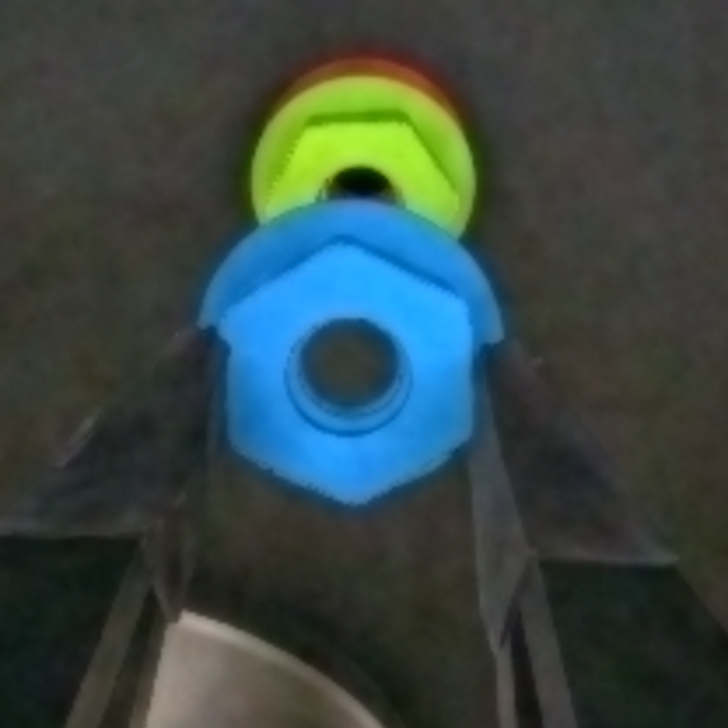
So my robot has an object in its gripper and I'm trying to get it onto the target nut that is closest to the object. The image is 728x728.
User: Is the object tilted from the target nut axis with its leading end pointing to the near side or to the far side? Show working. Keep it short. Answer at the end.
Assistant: Leading end at [349, 348]
10 mm back along its center line: [348, 370]
If it were straight, that would be at [345, 387]
The difference has a component of 16.5 px to the near side
At about 8.55 px/mm, that's 16.5 / 8.55 = 1.9 mm
Its back end leans asin(1.9 / 10) = 11° that way, so its leading end points to the far side
Answer: far side
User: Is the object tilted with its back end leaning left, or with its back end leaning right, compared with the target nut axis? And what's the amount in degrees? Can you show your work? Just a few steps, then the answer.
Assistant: Leading end at [349, 348]
10 mm back along its center line: [348, 370]
If it were straight, that would be at [345, 387]
The difference has a component of 1.1 px right
At about 9.77 px/mm, that's 1.1 / 9.77 = 0.1 mm
Its back end leans asin(0.1 / 10) = 1° that way, so its leading end points left
Answer: 1 deg right
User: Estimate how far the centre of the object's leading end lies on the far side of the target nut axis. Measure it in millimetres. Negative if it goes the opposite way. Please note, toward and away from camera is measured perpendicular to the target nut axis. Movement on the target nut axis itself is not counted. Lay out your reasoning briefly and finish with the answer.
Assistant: Leading end at [349, 348], target nut at [360, 209]
Gap along the axis ≈ 34.6 mm
Pushed straight on, it lands at [359, 248]
Its miss has a component of 39.7 px to the far side
Scale that way ≈ 6.64 px/mm
Offset = 39.7 / 6.64 = 6.0 mm
Answer: 6.0
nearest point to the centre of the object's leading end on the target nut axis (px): [350, 299]
